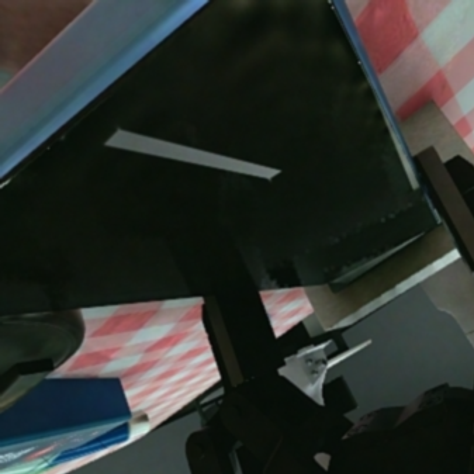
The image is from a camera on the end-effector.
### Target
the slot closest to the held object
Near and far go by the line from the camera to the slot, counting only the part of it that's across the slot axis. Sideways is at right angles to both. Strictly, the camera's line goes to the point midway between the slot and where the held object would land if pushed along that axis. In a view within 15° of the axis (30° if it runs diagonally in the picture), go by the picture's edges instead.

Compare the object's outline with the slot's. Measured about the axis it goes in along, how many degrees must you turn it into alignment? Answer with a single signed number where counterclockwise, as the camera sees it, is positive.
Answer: +6 degrees

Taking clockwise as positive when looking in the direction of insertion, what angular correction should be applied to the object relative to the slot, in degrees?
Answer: -6°

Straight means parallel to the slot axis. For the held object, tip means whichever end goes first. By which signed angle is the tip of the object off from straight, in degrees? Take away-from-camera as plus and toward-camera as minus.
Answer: +4°

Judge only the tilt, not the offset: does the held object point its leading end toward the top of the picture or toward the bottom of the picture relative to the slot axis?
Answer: Up

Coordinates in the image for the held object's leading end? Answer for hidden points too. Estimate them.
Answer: (377, 250)

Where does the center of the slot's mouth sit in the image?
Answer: (383, 253)

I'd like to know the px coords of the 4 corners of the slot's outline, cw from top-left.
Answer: (326, 282), (437, 207), (446, 221), (333, 295)

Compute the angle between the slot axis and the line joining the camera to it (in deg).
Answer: 17 degrees

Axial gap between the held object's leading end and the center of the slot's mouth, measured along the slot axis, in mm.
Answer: Can't tell exactly from this far: about 0 to 10 mm. A closer look would settle it.

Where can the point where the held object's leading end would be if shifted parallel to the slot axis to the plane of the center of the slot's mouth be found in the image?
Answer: (378, 250)

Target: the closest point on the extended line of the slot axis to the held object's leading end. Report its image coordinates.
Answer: (382, 253)

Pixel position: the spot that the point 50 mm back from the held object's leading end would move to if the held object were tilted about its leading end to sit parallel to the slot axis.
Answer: (344, 235)
